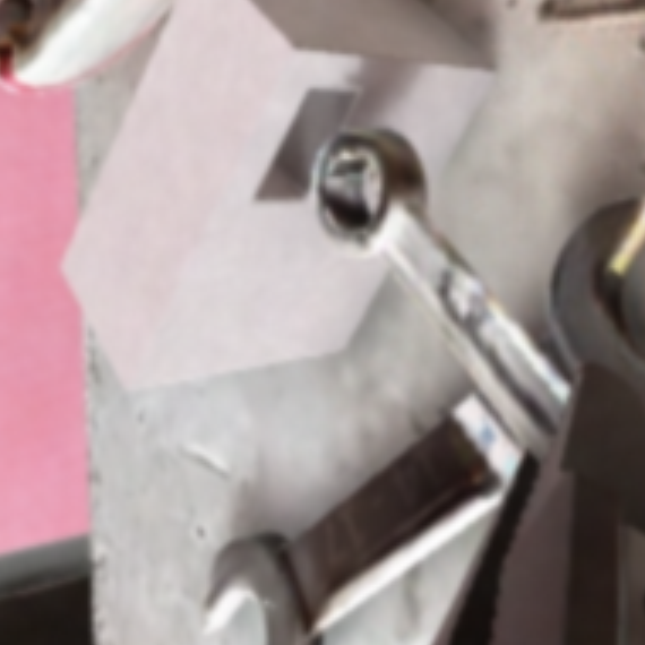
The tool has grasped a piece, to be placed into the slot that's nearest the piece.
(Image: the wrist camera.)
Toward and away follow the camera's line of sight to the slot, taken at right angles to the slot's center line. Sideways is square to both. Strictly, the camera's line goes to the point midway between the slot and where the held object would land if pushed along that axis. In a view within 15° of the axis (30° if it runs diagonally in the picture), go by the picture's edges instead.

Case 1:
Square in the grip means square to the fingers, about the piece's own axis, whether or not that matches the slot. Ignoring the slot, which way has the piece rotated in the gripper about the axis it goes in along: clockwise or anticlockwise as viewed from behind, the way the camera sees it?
anticlockwise
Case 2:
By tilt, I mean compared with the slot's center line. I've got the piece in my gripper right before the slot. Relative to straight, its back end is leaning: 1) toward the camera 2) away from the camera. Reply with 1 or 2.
2
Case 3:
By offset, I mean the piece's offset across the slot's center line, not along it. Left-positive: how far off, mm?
-2.9 mm
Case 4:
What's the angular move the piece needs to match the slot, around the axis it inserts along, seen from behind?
6 degrees clockwise
